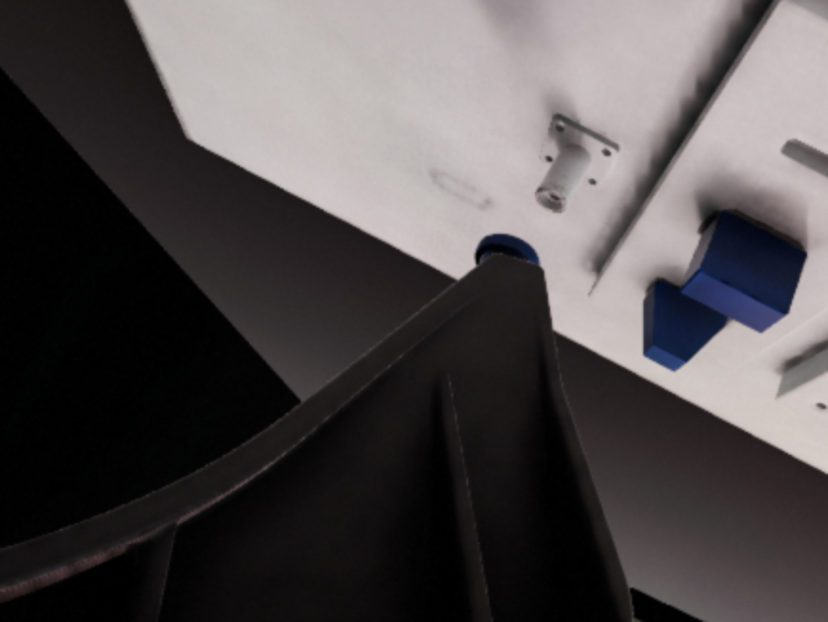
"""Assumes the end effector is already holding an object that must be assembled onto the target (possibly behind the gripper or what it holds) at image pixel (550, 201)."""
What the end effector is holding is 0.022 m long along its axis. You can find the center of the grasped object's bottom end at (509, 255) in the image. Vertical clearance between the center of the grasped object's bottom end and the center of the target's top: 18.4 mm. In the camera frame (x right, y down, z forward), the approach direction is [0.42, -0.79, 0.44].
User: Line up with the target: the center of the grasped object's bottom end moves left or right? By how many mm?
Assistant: right, 2.1 mm

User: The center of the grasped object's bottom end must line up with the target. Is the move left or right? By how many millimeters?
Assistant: right, 2.1 mm

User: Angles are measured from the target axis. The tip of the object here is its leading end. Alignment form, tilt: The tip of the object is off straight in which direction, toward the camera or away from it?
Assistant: The tip is off straight by 10° away from the camera.

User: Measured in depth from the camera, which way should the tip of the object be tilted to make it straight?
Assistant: Toward the camera

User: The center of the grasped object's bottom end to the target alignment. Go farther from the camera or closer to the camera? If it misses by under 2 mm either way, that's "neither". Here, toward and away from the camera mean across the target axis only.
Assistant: neither
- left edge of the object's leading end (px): (479, 241)
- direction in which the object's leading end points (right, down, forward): [0.26, -0.77, 0.58]
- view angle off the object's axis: 52°
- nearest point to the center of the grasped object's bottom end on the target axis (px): (516, 261)
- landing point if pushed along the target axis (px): (544, 194)
